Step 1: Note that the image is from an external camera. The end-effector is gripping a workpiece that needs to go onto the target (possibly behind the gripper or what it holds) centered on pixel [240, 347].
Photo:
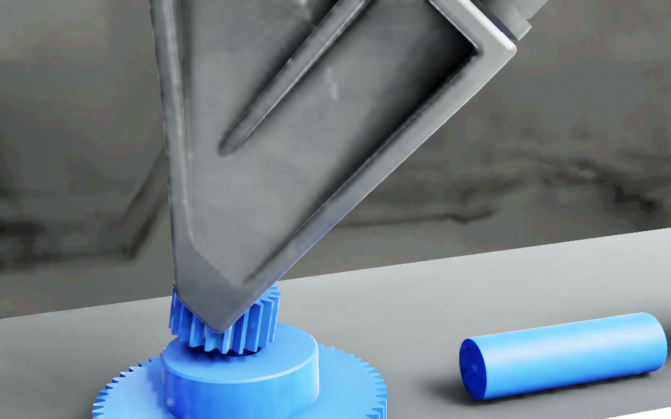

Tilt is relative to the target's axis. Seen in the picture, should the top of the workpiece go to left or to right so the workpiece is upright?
left

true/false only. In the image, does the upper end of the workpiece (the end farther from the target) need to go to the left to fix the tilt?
true

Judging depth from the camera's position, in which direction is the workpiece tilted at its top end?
Toward the camera's position

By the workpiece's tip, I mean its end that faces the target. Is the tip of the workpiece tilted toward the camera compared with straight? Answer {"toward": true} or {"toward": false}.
{"toward": false}

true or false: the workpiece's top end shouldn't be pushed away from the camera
false

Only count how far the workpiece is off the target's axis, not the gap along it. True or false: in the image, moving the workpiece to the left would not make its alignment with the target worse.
False

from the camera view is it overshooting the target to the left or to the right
to the left

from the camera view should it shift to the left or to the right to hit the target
to the right
